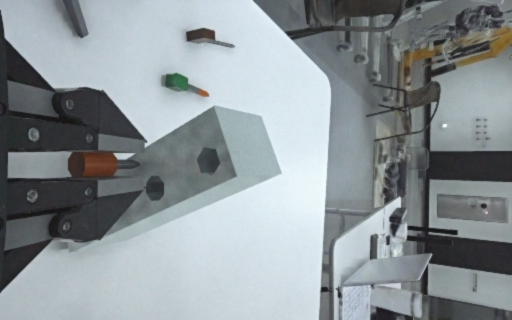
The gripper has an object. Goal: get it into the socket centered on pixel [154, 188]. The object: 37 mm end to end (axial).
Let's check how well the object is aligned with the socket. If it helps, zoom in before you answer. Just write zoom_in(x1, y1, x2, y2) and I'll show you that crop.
zoom_in(70, 80, 200, 210)
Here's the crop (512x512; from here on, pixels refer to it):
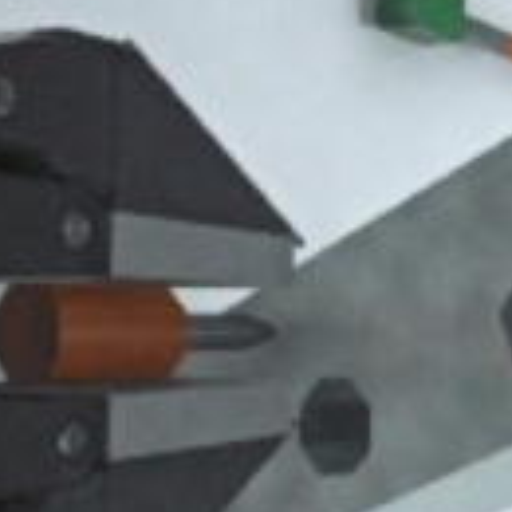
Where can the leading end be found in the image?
(271, 331)
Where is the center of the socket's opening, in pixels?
(334, 427)
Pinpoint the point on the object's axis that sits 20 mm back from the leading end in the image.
(149, 332)
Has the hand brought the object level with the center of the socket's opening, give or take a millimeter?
Yes
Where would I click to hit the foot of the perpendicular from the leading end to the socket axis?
(331, 427)
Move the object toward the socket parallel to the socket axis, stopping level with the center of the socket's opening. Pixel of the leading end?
(274, 331)
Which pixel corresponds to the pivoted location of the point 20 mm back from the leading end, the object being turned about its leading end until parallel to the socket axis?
(142, 332)
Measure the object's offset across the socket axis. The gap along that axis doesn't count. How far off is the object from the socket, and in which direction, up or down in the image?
13.3 mm up
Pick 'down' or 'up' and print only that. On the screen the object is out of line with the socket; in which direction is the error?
up
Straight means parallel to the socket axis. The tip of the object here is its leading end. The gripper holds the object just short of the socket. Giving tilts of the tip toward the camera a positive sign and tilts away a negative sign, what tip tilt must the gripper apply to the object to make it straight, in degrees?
+3°
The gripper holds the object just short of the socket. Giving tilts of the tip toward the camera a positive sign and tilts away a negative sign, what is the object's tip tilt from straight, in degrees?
-3°
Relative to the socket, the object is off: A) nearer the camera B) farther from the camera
B
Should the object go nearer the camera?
Yes
